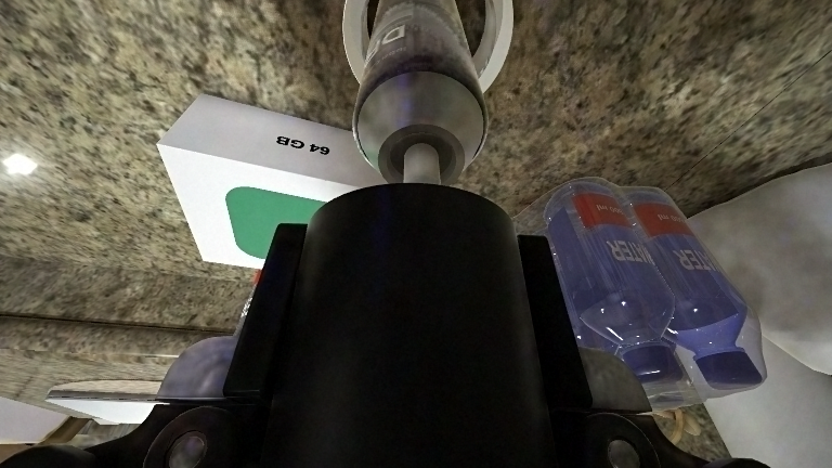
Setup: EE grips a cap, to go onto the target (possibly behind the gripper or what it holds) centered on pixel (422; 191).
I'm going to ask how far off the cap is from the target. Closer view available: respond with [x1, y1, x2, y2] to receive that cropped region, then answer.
[260, 20, 670, 430]
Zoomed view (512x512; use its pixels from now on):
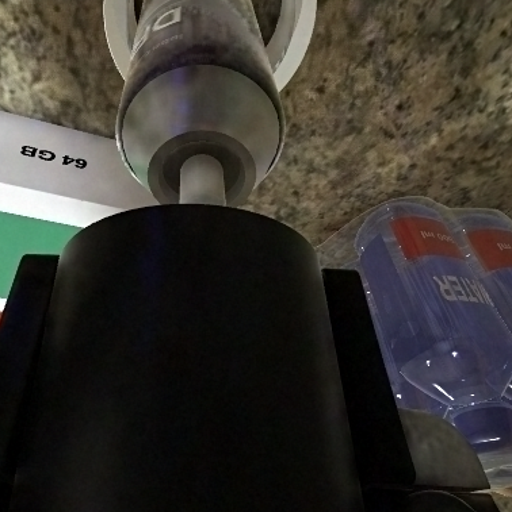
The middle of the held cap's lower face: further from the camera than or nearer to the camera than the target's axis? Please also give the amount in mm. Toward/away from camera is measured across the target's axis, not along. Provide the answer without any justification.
4 mm nearer
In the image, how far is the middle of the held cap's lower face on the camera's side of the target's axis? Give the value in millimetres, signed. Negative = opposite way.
4
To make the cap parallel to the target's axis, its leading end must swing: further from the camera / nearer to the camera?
further
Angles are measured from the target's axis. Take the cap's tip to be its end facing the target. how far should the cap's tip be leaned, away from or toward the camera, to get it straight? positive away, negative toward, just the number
+10°
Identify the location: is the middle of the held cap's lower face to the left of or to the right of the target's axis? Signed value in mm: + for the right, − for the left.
-3
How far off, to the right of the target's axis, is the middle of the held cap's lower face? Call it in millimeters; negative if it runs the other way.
-3
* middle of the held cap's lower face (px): (189, 282)
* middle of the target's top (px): (202, 214)
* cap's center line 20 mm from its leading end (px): (188, 380)
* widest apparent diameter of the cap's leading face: 260 px
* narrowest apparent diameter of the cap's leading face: 123 px
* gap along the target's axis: 24 mm
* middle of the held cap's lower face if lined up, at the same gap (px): (205, 292)
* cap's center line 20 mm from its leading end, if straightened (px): (189, 374)
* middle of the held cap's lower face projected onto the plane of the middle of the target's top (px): (189, 202)
